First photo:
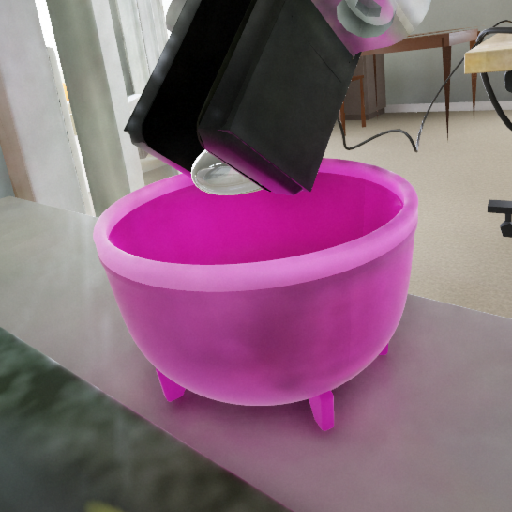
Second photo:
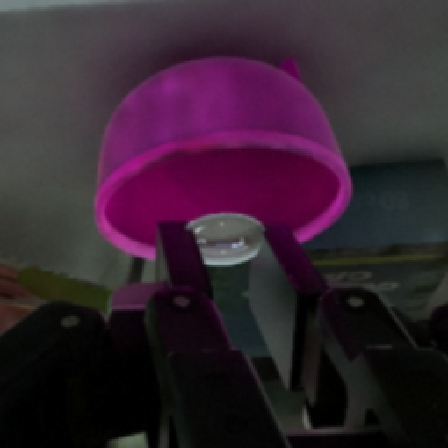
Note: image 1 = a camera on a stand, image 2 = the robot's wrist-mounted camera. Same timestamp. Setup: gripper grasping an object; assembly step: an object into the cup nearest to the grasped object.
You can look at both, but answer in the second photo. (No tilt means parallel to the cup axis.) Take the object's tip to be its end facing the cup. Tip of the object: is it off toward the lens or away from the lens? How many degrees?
Toward the lens, 3°

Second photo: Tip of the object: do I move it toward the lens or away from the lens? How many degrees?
Away from the lens, 3°

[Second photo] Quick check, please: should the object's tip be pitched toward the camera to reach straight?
No
